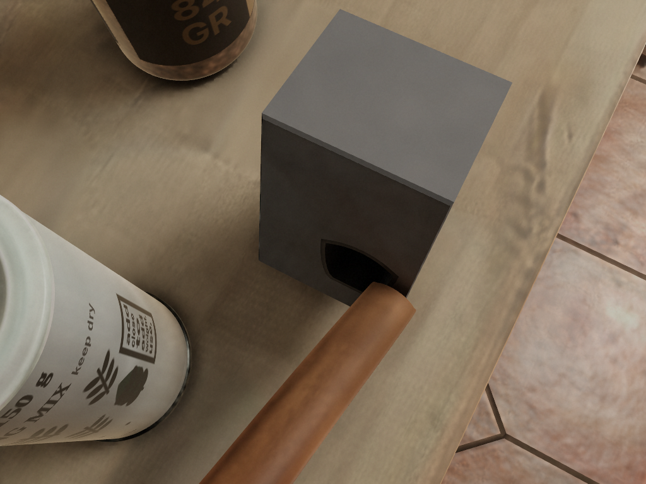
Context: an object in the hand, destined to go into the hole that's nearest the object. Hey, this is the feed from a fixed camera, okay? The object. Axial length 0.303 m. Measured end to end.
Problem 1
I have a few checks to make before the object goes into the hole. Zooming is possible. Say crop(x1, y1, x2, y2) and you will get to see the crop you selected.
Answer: crop(190, 94, 580, 484)
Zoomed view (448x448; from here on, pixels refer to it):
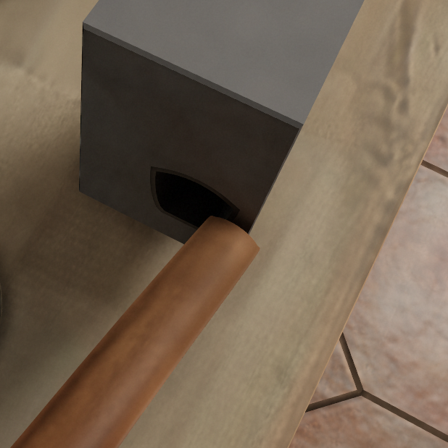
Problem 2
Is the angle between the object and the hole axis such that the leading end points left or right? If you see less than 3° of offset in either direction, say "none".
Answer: Right
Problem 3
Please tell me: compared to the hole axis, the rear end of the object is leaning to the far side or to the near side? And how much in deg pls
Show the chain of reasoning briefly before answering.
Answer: If it were straight, the object would be seen about 63° from end-on
It's seen about 55° from end-on
Its rear end leans 63 - 55 = 8° to the near side, so its leading end points to the far side
So: Near side, 8°
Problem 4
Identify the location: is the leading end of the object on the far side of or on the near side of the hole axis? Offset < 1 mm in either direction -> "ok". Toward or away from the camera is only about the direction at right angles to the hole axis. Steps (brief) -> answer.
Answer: Leading end at (231, 241), hole at (190, 202)
Gap along the axis ≈ 2.9 mm
Pushed straight in, it lands at (236, 230)
Its miss has a component of 3.5 px to the far side
Scale that way ≈ 2.18 px/mm
Offset = 3.5 / 2.18 = 1.6 mm
So: Far side
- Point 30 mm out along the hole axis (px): (124, 322)
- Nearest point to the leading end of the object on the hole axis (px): (184, 213)
